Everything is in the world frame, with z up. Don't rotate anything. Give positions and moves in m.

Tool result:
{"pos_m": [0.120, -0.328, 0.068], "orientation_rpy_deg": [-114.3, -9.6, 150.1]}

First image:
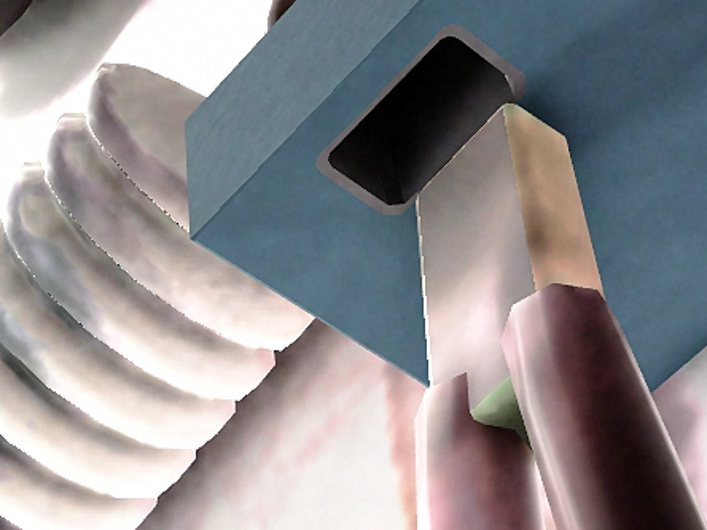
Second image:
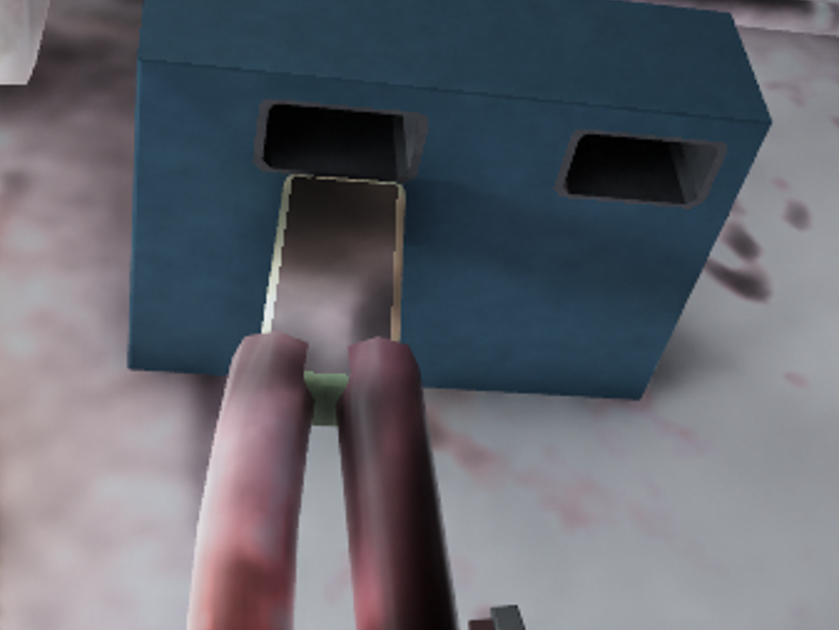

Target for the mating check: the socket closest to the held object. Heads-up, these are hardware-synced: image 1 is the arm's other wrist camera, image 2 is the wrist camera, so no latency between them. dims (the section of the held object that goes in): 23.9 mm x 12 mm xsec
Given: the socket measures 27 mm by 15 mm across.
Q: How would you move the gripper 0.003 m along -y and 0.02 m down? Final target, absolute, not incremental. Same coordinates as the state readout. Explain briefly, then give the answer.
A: Now at [0.120, -0.328, 0.068]
Move by [0.000, -0.003, -0.020]
x: 0.120 + 0.000 = 0.120
y: -0.328 - 0.003 = -0.331
z: 0.068 - 0.020 = 0.048
Answer: [0.120, -0.331, 0.048]
